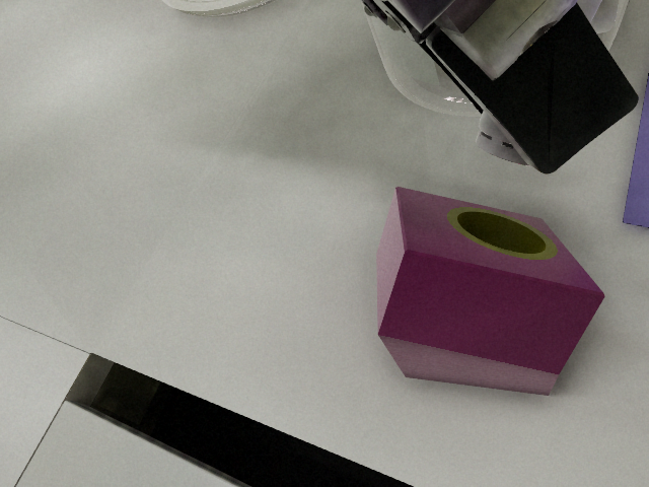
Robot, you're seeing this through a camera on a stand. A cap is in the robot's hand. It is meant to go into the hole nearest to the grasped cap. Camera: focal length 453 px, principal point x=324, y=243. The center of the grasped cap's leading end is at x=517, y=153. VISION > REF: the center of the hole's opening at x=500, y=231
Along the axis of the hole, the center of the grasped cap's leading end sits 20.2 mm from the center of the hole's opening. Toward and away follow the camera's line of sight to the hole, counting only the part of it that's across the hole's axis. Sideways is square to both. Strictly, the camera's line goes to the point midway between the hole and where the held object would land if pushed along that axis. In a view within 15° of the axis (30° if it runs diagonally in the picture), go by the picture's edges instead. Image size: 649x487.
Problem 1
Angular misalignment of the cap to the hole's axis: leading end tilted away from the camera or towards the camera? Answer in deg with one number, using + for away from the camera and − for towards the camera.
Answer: +1
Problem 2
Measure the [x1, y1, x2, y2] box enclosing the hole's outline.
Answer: [457, 211, 545, 253]
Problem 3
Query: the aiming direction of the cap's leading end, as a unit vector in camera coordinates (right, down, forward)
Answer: [-0.18, 0.86, 0.48]
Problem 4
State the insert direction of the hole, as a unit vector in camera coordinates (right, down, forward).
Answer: [-0.20, 0.87, 0.46]
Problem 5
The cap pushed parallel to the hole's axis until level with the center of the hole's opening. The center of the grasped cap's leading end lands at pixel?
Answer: x=487, y=226
